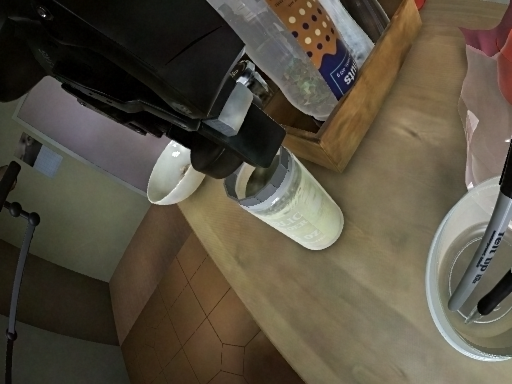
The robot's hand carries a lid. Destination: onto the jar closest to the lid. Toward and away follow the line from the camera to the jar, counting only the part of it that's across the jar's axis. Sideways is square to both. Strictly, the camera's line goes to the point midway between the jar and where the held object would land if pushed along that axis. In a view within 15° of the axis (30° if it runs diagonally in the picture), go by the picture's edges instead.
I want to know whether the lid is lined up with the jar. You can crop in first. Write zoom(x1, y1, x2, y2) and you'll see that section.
zoom(180, 50, 370, 240)
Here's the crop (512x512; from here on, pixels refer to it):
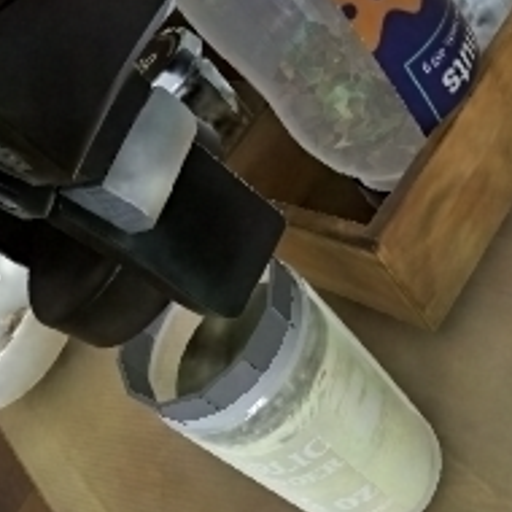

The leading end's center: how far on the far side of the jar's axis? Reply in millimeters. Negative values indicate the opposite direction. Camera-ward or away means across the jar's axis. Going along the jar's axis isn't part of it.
0

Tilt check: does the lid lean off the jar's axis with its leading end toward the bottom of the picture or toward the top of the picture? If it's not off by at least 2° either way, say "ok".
Up

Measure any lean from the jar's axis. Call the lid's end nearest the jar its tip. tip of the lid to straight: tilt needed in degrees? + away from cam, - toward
+3°

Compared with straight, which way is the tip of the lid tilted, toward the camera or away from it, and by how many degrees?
Toward the camera, 3°
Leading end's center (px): [141, 230]
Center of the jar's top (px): [189, 314]
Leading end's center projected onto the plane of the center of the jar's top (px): [211, 288]
